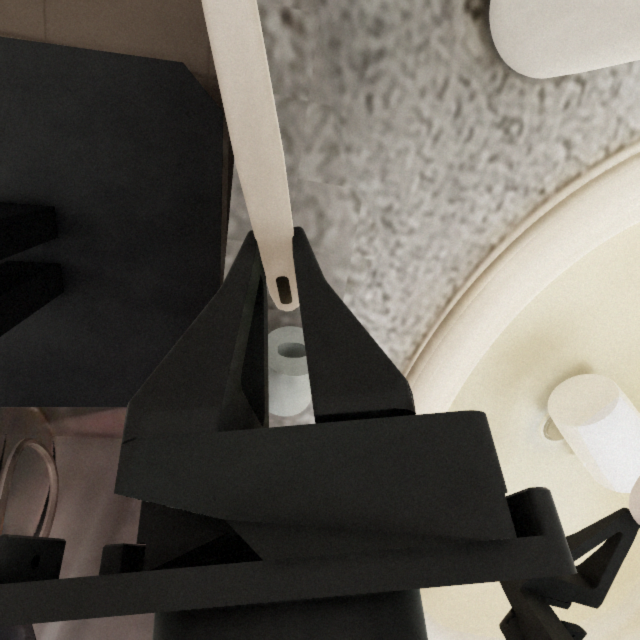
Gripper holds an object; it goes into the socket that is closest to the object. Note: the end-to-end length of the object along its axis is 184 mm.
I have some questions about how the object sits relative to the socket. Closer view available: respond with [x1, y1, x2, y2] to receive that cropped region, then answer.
[210, 220, 380, 390]
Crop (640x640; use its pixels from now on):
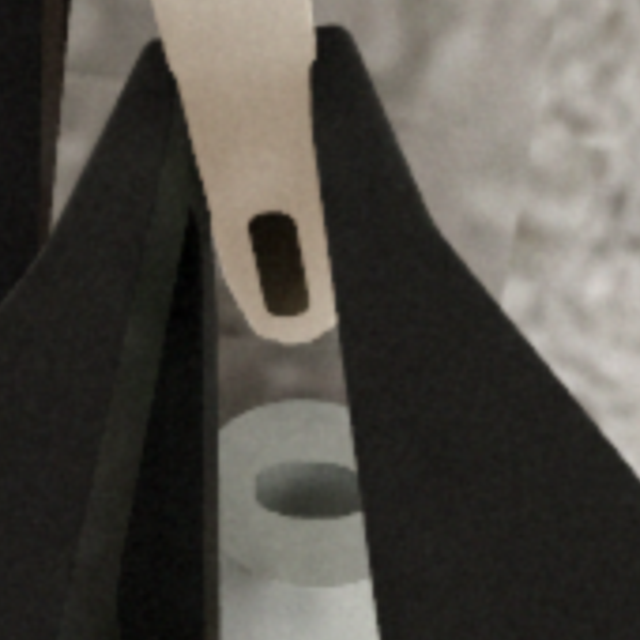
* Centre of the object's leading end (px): (296, 331)
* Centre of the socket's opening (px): (311, 489)
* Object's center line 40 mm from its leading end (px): (248, 82)
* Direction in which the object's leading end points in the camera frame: [0.04, 0.51, 0.86]
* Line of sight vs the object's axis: 33.2°
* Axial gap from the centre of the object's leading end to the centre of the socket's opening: 0.0251 m
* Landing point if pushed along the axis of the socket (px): (273, 470)

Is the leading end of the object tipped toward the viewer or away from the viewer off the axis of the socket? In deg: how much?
Away, 10.9°

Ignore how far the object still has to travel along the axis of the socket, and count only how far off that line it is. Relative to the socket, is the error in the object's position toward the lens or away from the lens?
Away from the lens

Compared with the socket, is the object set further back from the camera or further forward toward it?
Further back

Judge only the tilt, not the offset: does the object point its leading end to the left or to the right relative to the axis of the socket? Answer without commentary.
Right

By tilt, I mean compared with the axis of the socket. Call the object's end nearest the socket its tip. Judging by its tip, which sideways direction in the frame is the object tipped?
Right
